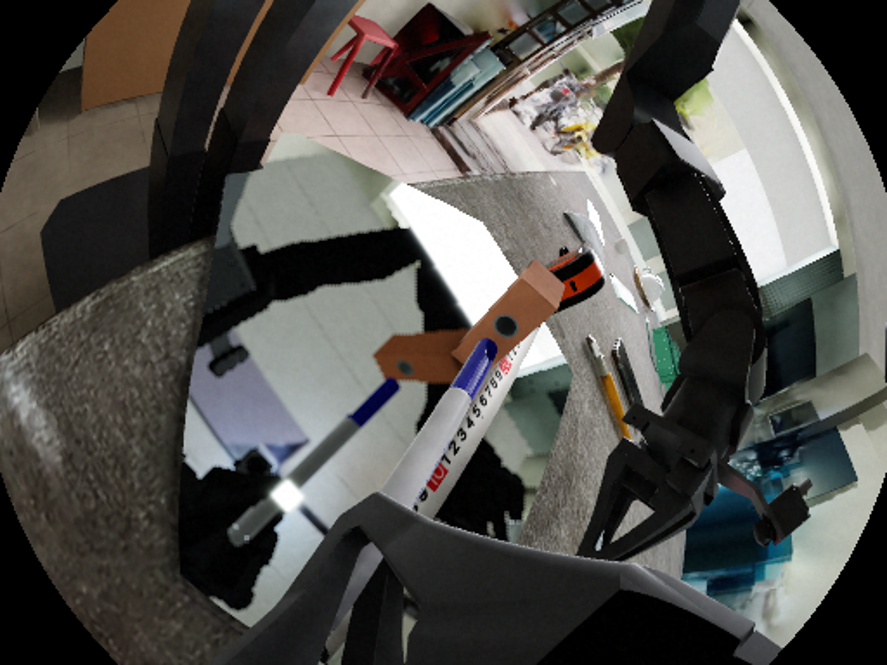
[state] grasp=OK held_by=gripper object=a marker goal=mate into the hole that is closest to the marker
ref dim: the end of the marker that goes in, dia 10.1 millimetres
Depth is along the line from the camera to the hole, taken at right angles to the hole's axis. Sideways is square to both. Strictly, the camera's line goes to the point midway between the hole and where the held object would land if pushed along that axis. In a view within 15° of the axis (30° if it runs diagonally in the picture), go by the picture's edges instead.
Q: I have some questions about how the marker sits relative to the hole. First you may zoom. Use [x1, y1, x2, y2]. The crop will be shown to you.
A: [380, 280, 560, 460]
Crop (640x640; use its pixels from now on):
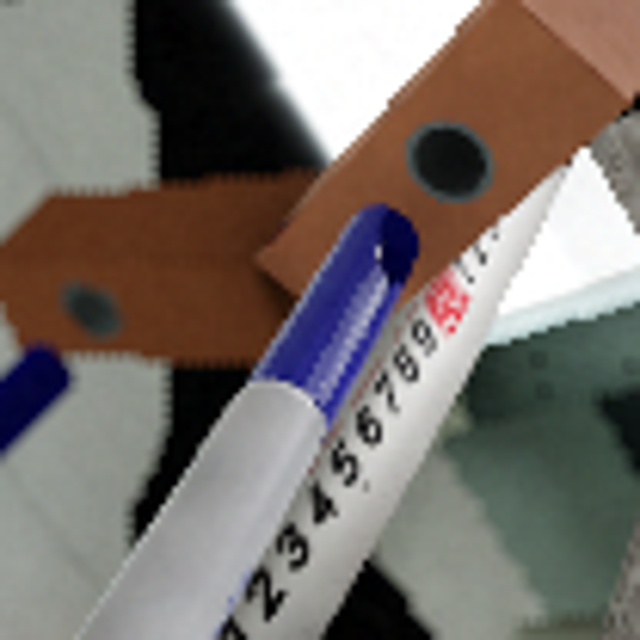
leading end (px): (384, 238)
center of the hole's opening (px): (449, 162)
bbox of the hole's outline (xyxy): [413, 128, 486, 195]
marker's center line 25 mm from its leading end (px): (323, 346)
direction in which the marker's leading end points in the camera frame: [0.39, -0.45, 0.80]
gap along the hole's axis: 17.6 mm
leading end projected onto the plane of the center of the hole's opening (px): (427, 170)
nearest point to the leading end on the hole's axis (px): (408, 230)
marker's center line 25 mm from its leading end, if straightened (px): (308, 356)
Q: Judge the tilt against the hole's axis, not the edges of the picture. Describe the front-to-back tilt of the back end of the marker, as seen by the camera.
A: Leaning toward the camera
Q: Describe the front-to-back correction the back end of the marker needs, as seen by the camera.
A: Leaning away from the camera
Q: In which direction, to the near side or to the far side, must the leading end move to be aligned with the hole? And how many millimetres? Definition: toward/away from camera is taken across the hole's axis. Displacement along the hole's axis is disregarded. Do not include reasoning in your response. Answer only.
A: 3.3 mm to the near side
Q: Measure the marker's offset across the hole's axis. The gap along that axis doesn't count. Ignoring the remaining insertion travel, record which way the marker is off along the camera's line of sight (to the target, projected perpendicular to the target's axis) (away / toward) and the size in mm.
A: Away, 3.3 mm
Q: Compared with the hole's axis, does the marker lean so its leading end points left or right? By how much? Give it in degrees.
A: 2° left
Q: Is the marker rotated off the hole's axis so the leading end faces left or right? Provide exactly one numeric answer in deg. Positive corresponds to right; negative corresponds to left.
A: -2
